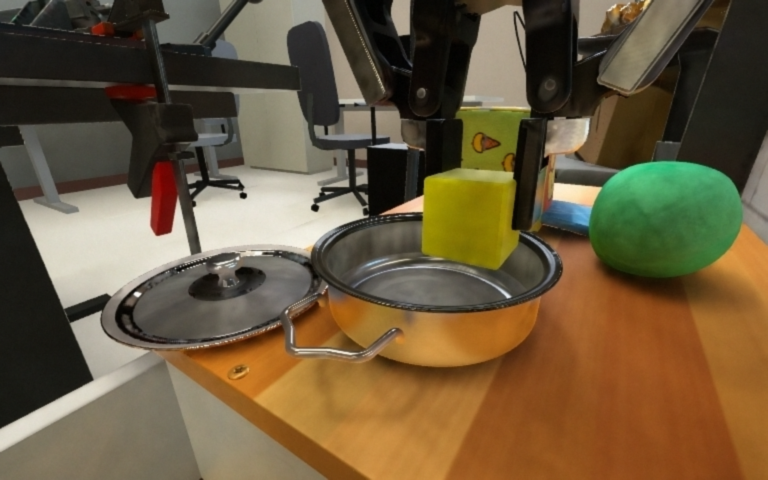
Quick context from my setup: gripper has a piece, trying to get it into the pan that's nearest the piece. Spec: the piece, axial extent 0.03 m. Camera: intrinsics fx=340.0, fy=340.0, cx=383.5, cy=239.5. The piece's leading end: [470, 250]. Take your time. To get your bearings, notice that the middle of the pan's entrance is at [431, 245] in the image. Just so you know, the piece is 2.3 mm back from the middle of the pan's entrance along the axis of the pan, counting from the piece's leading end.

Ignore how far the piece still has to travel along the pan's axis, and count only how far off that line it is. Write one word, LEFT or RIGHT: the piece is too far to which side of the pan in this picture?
RIGHT
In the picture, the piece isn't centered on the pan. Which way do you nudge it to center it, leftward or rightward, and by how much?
Leftward, 16.0 mm
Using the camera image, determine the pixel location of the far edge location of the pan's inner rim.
[437, 213]
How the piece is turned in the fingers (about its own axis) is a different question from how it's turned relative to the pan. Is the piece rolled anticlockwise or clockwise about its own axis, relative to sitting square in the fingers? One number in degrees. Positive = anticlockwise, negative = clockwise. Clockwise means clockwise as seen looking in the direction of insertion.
-1
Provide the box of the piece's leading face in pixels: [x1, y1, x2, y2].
[420, 234, 518, 272]
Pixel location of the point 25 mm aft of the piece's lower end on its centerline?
[476, 187]
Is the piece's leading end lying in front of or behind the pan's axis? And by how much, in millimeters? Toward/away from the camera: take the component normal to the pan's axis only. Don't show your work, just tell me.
In front, 8.2 mm
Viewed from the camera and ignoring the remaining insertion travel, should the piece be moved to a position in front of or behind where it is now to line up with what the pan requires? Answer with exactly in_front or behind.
behind
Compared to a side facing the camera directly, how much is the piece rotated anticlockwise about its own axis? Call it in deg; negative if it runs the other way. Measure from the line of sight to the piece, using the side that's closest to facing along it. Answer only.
-18
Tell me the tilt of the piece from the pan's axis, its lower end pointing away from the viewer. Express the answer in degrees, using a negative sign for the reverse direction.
-2
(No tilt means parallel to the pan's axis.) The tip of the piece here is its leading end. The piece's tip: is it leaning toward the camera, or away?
toward
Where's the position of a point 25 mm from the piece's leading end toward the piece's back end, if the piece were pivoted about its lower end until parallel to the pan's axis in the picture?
[476, 187]
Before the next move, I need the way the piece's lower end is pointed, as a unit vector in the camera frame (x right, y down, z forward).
[0.01, 0.94, 0.33]
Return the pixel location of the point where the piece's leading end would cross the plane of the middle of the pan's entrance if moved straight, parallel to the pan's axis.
[470, 255]
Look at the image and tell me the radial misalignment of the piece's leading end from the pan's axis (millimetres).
17.9 mm
